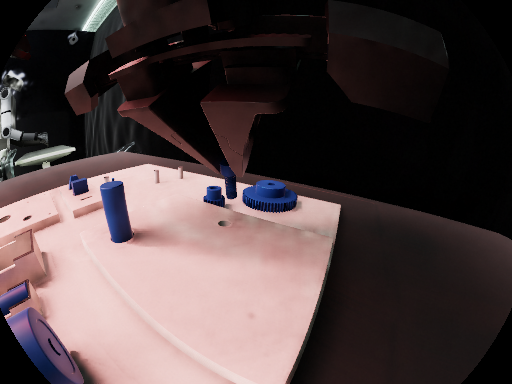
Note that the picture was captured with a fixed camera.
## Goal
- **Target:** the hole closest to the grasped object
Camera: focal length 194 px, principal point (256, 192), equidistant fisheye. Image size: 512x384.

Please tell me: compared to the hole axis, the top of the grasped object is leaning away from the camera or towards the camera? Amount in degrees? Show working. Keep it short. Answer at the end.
If it were straight, the grasped object would be seen about 69° from end-on
It's seen about 55° from end-on
Its top leans 69 - 55 = 14° towards the camera, so its bottom points away from the camera
=> Towards, 14°
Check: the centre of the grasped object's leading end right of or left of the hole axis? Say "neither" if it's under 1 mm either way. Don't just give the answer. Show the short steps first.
Bottom at (231, 196), hole at (224, 223)
Gap along the axis ≈ 16.5 mm
Pushed straight in, it lands at (231, 216)
Its miss has a component of 6.9 px right
Scale that way ≈ 1.34 px/mm
Offset = 6.9 / 1.34 = 5.1 mm
=> Right
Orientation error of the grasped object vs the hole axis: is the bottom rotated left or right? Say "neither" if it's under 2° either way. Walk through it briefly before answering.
Bottom at (231, 196)
20 mm back along its center line: (229, 172)
If it were straight, that would be at (232, 169)
The difference has a component of 2.8 px left
At about 1.43 px/mm, that's 2.8 / 1.43 = 2.0 mm
Its top leans asin(2.0 / 20) = 6° that way, so its bottom points right
=> Right
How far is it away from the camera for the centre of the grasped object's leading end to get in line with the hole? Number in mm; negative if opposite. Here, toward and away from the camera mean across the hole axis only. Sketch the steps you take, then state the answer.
Bottom at (231, 196), hole at (224, 223)
Gap along the axis ≈ 16.5 mm
Pushed straight in, it lands at (231, 216)
Its miss has a component of 7.1 px away from the camera
Scale that way ≈ 0.62 px/mm
Offset = 7.1 / 0.62 = 11.5 mm
=> -11.5
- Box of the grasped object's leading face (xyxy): [226, 193, 237, 199]
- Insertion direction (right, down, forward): [-0.07, 0.94, 0.33]
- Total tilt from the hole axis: 15°
